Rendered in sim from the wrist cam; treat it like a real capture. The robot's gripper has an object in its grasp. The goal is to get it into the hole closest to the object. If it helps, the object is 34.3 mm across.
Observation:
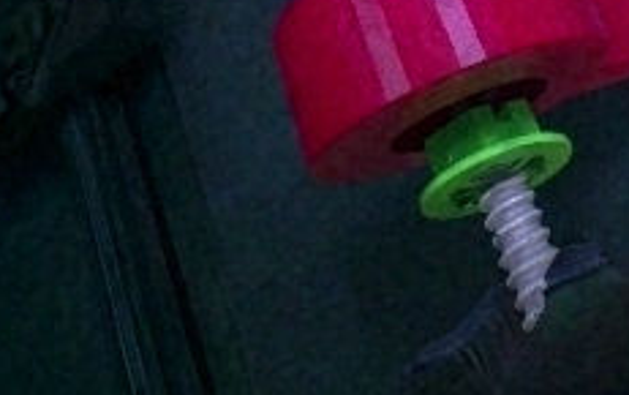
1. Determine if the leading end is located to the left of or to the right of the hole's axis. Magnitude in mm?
right, 0.5 mm

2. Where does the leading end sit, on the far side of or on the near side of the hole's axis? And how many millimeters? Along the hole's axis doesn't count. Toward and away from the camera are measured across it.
Unclear from this view: probably between 8.0 mm to the near side and 4.0 mm to the far side. I'd look again from closer, or from another side.

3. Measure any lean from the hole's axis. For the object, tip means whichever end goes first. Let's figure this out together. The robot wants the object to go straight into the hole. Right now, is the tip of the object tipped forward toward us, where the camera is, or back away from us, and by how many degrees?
Back away from us, 10 degrees.

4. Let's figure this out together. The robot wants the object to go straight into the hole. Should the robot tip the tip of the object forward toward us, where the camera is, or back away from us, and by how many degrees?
Forward toward us, 10 degrees.

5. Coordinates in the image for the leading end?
(479, 129)

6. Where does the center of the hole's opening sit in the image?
(471, 117)

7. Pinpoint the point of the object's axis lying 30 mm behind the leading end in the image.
(530, 261)

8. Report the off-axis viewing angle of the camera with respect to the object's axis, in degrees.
68°

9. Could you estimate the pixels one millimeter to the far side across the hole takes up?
1.0

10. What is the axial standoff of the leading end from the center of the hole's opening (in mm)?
2.9 mm

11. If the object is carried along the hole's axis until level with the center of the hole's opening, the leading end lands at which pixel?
(474, 117)
